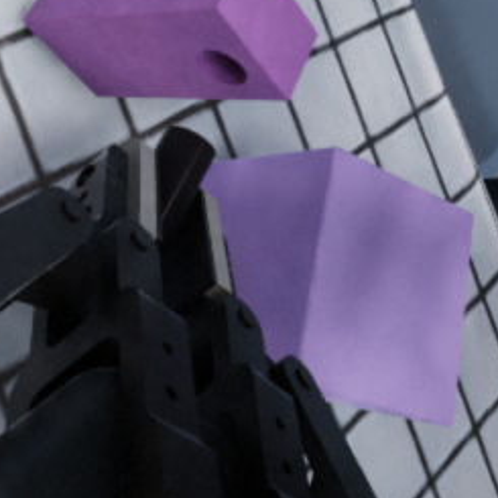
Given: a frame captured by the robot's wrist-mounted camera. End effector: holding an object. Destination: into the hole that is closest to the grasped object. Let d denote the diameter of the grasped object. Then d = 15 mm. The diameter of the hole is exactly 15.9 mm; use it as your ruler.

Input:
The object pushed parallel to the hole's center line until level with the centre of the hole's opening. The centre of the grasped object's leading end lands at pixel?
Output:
[229, 63]
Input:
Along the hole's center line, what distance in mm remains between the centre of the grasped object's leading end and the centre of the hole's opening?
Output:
26.2 mm
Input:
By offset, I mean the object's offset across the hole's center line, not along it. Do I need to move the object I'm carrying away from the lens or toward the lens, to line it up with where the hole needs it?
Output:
I need to move it away from the lens.
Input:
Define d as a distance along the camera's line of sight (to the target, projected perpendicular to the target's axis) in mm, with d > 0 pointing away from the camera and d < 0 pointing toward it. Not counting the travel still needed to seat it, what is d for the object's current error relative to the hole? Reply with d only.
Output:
-4.4
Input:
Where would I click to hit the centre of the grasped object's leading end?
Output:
[190, 141]
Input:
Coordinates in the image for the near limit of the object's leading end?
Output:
[195, 131]
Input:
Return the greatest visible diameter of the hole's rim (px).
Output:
56 px
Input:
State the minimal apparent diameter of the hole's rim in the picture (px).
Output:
27 px
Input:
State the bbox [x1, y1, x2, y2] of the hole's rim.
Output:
[194, 49, 246, 84]
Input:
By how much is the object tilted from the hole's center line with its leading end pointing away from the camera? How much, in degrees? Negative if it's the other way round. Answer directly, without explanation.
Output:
-1
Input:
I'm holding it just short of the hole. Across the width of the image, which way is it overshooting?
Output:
To the right.
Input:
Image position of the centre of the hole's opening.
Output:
[220, 67]
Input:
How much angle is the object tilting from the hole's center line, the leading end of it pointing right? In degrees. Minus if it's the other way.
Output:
1
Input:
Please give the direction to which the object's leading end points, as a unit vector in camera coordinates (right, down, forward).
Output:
[0.41, -0.77, 0.49]
